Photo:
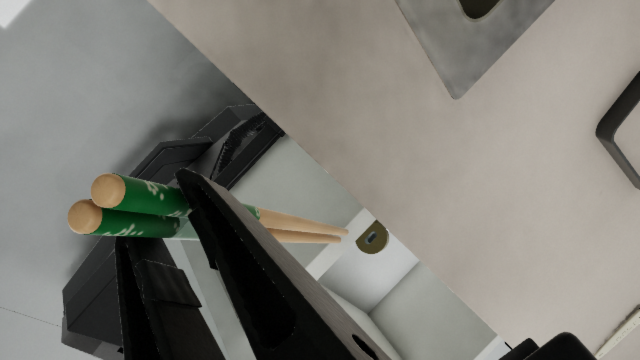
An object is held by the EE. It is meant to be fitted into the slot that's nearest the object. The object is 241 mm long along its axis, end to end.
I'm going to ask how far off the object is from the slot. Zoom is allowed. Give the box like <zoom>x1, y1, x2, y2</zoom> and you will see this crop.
<zoom>300, 180, 400, 280</zoom>
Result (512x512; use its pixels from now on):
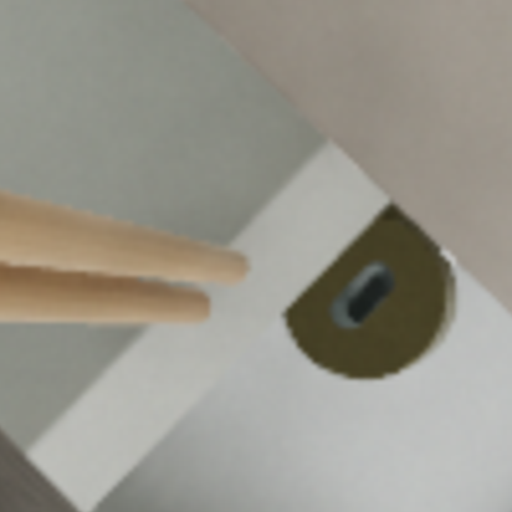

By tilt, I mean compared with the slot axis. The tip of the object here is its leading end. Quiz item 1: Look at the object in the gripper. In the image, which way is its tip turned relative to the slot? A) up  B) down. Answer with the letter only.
B

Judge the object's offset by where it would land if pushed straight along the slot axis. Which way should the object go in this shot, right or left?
It should go right.

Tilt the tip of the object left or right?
Left

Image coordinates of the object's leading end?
(214, 287)

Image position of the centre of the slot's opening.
(362, 296)

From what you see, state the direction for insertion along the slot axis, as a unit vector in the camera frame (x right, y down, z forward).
[0.19, 0.12, 0.97]

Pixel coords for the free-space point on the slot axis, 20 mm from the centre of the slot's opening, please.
(352, 296)

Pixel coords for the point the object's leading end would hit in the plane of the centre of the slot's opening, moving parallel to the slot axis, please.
(318, 287)
